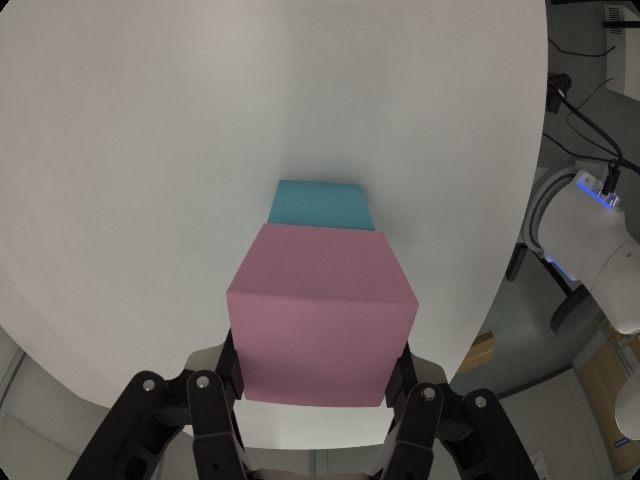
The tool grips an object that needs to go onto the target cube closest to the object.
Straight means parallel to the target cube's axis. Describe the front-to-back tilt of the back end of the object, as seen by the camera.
Leaning toward the camera
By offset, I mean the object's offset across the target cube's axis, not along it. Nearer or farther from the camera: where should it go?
farther
